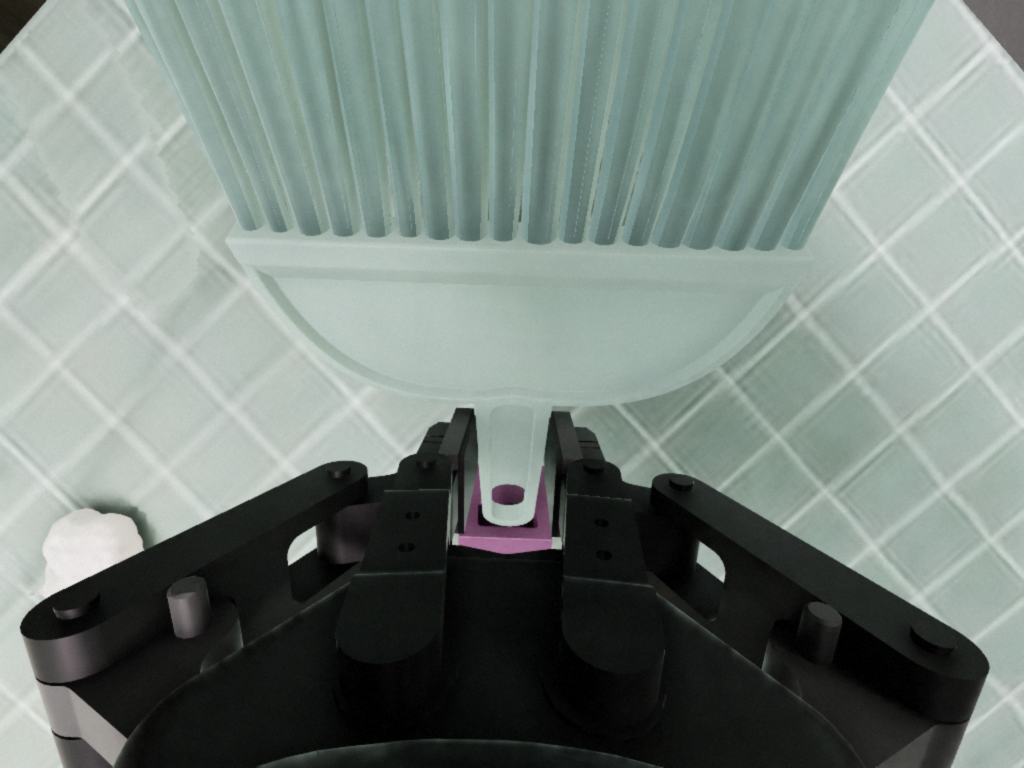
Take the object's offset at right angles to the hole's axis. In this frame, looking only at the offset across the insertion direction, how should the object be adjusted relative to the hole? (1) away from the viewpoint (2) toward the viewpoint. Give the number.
1
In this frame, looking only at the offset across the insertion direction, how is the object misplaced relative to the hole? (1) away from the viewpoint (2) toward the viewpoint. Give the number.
2
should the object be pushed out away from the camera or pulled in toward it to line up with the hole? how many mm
pushed out away from the camera, 4 mm
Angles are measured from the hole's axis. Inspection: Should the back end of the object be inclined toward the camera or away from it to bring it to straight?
The back end should be inclined 12° away from the camera.
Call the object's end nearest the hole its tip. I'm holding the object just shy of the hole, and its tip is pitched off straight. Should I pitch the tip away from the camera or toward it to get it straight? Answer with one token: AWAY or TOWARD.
TOWARD
